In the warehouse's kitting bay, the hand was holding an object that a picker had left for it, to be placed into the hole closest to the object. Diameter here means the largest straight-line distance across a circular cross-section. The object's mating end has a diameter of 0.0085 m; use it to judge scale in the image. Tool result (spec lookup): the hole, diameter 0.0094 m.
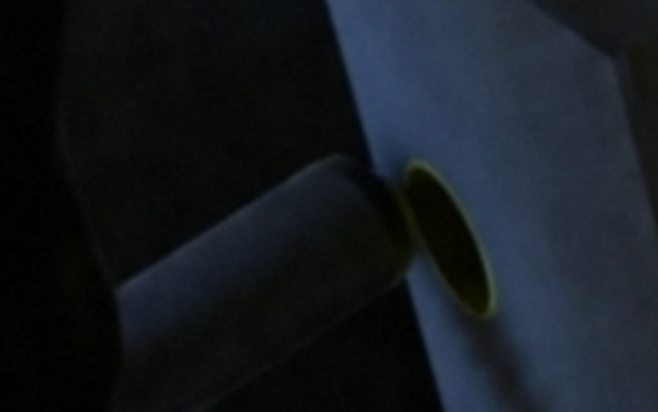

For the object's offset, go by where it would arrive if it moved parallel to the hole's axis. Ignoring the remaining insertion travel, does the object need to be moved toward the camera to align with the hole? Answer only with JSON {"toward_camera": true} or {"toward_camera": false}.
{"toward_camera": true}
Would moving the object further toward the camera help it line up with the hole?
Yes
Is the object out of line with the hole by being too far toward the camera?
No
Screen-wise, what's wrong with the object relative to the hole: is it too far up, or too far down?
It's too far up on the screen.
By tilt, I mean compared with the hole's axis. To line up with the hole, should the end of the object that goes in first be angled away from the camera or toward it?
toward
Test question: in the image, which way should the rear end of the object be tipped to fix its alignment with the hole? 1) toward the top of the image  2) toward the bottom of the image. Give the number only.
1
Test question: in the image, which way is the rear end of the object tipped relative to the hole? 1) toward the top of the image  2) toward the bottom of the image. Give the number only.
2
